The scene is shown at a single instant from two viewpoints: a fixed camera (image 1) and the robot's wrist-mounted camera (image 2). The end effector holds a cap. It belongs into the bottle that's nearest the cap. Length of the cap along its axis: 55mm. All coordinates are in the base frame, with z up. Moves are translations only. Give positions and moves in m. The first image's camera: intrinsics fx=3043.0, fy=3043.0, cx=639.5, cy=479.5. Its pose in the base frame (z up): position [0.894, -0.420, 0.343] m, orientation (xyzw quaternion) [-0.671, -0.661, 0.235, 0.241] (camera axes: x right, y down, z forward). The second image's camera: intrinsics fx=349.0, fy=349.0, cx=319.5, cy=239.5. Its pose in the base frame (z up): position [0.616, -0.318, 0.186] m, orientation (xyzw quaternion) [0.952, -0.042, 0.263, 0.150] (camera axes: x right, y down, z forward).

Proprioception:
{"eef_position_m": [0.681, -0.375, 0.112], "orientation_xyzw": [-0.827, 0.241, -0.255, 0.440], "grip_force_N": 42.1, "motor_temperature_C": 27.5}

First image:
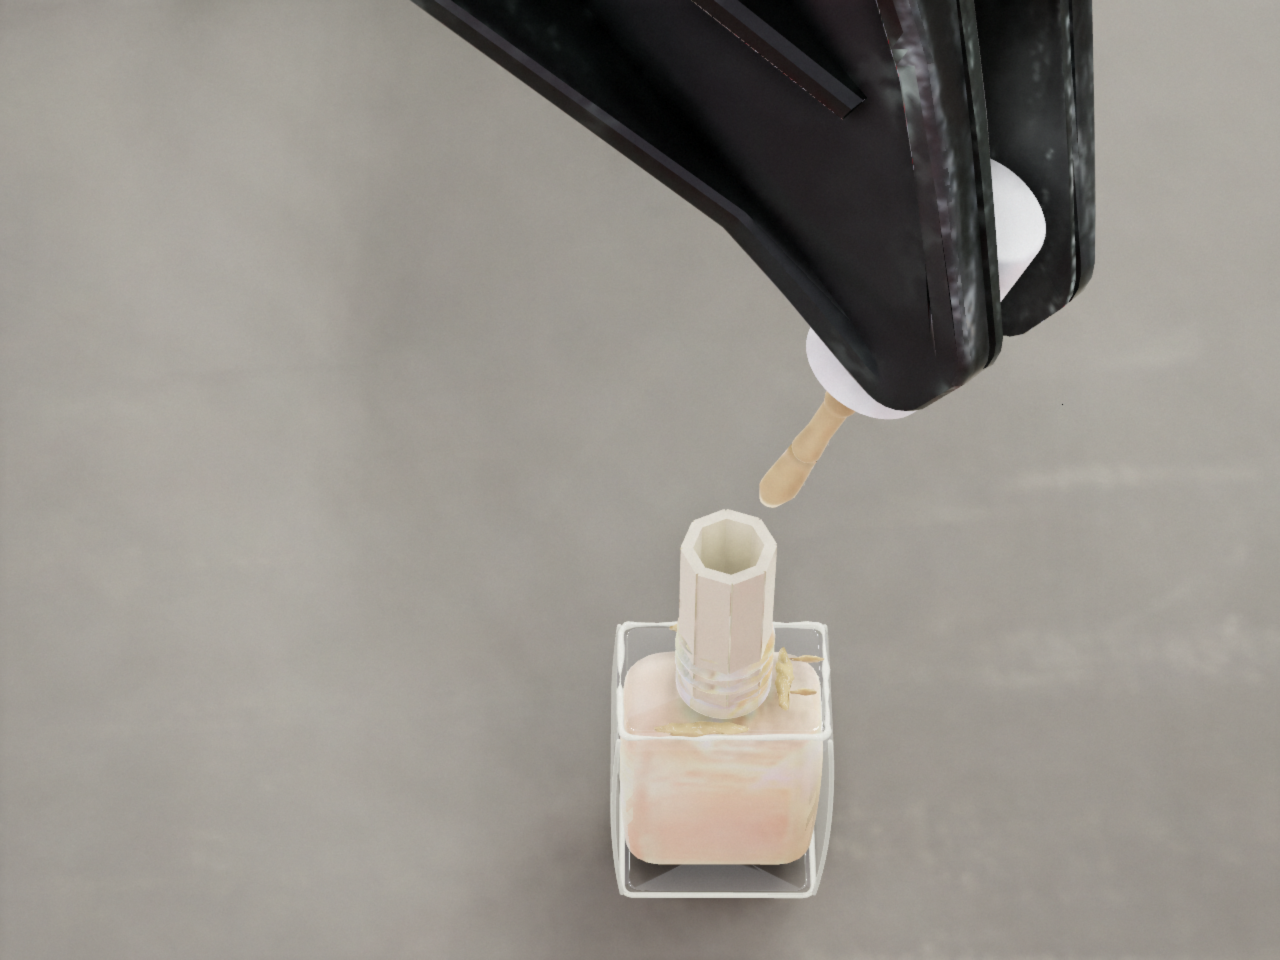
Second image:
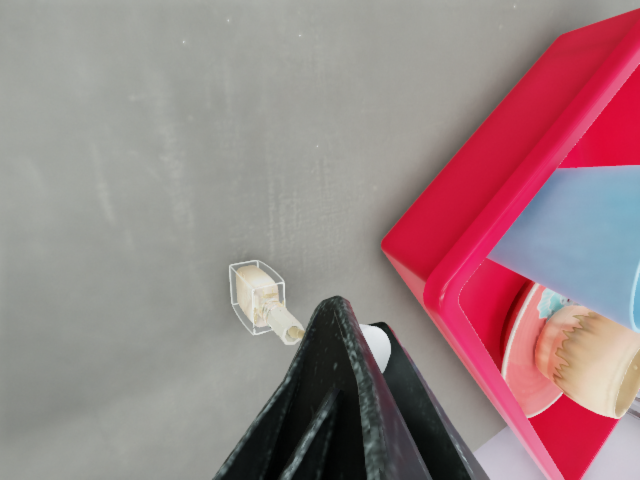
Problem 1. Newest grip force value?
42.1 N

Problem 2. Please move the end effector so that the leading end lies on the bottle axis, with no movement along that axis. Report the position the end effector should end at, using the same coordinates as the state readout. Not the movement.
[0.684, -0.380, 0.112]
